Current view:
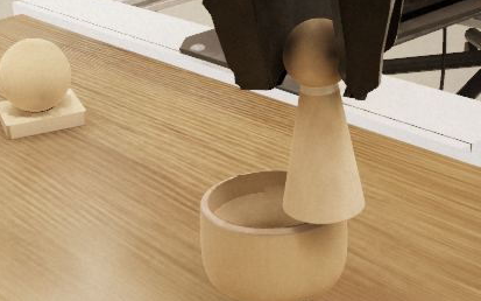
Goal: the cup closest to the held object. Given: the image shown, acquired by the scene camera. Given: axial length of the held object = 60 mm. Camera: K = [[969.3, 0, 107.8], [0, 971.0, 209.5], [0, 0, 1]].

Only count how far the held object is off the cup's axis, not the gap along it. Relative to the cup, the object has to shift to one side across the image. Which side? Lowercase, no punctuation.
left

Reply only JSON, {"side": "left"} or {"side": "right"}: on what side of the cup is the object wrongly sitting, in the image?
{"side": "right"}

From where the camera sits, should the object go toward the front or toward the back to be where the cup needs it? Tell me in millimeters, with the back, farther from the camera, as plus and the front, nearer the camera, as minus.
+15 mm

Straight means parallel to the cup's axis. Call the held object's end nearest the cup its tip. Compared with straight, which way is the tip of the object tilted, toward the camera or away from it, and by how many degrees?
Away from the camera, 2°

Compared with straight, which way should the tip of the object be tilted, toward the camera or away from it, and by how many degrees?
Toward the camera, 2°

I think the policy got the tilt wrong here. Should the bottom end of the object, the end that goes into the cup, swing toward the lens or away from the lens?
toward
